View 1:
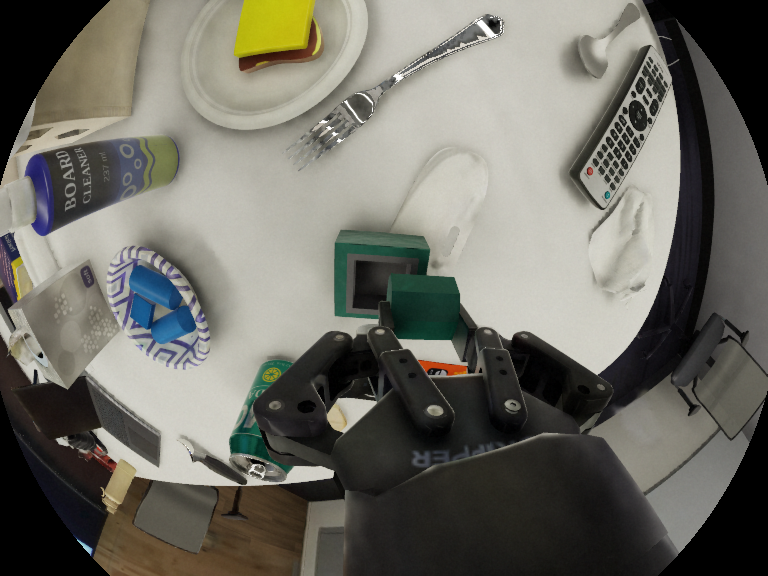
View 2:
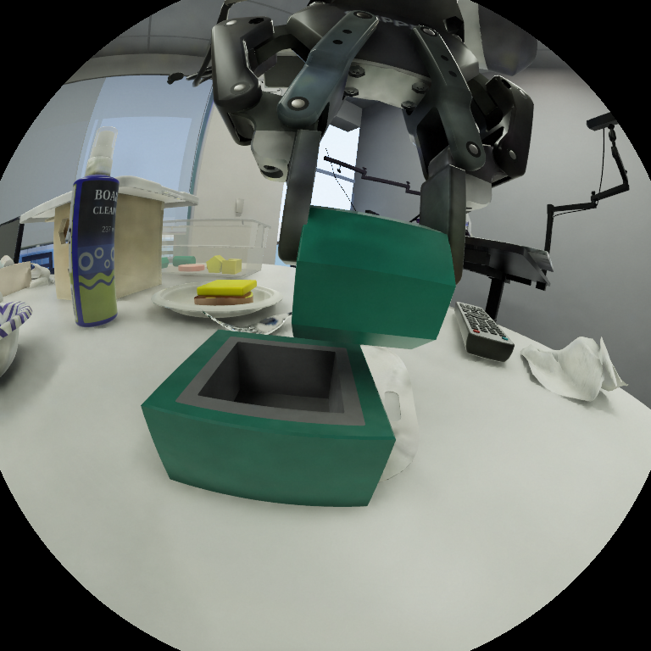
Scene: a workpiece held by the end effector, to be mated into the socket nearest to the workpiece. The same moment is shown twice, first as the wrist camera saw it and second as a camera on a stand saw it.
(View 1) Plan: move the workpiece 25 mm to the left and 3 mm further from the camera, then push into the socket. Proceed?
No. Swing the workpiece's tail end 11.9° nearer to the camera, pivoting on its leading end. Then make that move, and slide it straight in.
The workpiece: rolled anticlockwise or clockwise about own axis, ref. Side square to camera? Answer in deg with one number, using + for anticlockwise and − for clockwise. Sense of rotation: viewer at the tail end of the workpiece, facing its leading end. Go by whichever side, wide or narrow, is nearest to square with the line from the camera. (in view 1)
-16.1
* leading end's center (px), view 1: x=416, y=287
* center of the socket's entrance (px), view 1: x=380, y=287
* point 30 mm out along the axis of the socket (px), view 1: x=380, y=309
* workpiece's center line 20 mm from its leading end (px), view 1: x=420, y=308
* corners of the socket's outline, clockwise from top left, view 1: x=354, y=260, x=411, y=264, x=404, y=311, x=352, y=308
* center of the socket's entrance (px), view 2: x=278, y=370
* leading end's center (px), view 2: x=352, y=330
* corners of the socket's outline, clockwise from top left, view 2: x=237, y=341, x=335, y=351, x=344, y=413, x=197, y=395
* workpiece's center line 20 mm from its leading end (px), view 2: x=364, y=276
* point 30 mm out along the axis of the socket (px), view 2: x=283, y=279
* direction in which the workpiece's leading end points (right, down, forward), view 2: [-0.13, 0.86, 0.50]
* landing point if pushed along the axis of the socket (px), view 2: x=347, y=365
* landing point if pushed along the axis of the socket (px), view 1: x=414, y=279
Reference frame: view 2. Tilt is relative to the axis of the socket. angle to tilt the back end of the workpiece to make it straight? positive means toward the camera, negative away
-11.8°
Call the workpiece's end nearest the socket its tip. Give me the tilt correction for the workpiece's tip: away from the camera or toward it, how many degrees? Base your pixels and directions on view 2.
Toward the camera, 11.8°
